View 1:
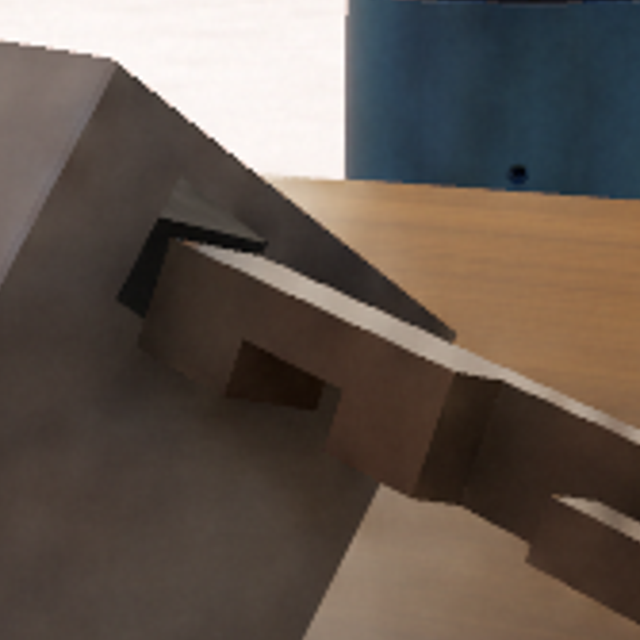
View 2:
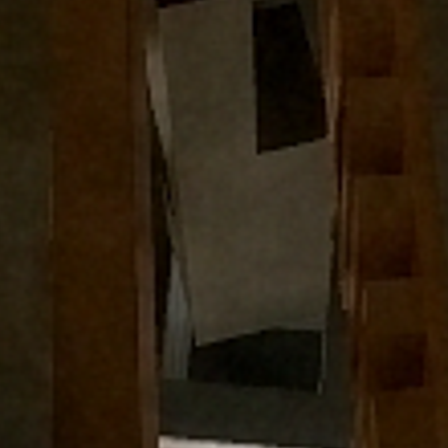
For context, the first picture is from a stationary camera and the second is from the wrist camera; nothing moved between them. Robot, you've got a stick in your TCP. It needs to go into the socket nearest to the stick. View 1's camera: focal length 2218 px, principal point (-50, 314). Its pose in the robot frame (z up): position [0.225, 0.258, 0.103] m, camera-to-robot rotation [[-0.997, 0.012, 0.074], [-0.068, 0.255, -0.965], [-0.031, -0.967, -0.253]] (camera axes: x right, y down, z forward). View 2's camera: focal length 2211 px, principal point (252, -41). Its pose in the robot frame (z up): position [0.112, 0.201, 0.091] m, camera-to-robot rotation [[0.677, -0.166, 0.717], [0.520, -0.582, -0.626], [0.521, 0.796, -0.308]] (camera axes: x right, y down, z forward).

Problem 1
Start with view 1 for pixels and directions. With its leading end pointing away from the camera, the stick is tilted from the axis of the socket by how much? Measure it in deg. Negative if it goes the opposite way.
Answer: 1
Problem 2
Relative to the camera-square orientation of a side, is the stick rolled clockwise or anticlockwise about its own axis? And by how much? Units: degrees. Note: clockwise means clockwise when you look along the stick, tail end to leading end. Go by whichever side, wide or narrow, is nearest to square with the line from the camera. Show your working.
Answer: Across its leading end, its midline runs from (181, 355) to (216, 247)
Square to the camera, that would run from (172, 353) to (225, 250)
So it's rolled about 12° anticlockwise
=> 12° anticlockwise
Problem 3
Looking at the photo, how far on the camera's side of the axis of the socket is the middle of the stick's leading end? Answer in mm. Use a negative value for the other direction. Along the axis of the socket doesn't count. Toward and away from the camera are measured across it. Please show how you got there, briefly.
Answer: Leading end at (198, 301), socket at (193, 270)
Gap along the axis ≈ 2.0 mm
Pushed straight in, it lands at (182, 296)
Its miss has a component of 3.6 px nearer to the camera
Scale that way ≈ 9.65 px/mm
Offset = 3.6 / 9.65 = 0.4 mm
=> 0.4
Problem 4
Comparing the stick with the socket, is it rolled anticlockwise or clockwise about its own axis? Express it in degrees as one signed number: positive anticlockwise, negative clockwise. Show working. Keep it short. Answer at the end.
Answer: Across its leading end, its midline runs from (181, 355) to (216, 247)
Matched to the socket, that would run from (168, 350) to (229, 253)
So it's rolled about 19° anticlockwise
=> 19
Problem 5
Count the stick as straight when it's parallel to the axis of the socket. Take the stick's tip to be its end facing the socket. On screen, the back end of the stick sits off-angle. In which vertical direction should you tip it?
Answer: Up
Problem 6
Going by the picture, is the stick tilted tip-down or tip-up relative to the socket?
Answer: tip-up
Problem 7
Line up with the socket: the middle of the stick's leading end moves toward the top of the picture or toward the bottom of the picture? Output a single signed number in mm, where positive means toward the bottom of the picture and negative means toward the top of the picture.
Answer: -2.2
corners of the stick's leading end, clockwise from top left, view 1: (171, 237), (260, 256), (225, 363), (135, 347)
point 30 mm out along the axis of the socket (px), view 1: (487, 350)
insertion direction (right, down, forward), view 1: [-0.56, -0.19, 0.80]
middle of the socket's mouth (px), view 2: (247, 308)
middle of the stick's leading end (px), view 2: (246, 270)
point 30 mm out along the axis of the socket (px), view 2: (240, 199)
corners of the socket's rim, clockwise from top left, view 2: (176, 226), (333, 240), (320, 392), (159, 378)
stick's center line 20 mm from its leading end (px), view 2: (241, 158)
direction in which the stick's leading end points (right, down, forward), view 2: [0.01, 0.47, 0.88]
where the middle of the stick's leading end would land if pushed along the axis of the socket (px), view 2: (247, 277)
